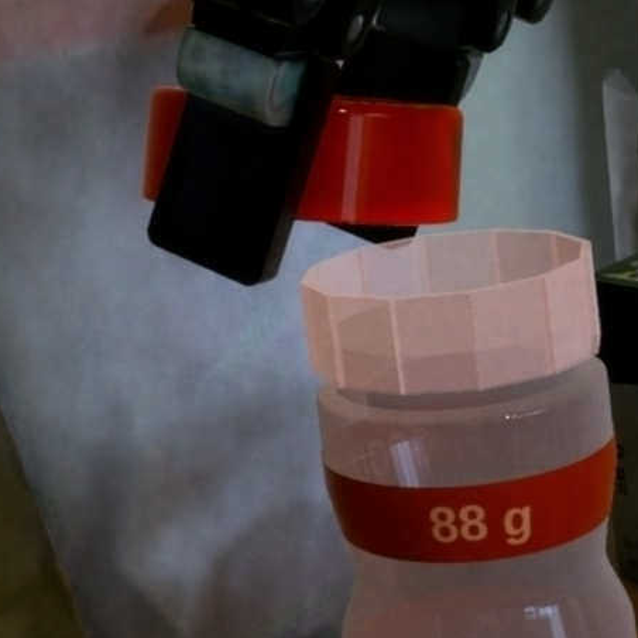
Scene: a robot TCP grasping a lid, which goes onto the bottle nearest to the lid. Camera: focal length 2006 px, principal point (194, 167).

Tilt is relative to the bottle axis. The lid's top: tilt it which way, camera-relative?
Toward the camera.
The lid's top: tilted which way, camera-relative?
Away from the camera.
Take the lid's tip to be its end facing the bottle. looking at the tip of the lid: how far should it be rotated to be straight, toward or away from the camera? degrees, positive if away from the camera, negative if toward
+6°
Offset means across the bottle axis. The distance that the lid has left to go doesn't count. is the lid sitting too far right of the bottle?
no
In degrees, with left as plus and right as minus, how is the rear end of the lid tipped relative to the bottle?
-11°
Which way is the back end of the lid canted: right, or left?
It's canted right.
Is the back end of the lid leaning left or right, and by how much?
Right, 11°
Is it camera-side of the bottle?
No.
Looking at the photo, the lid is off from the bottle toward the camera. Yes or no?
No
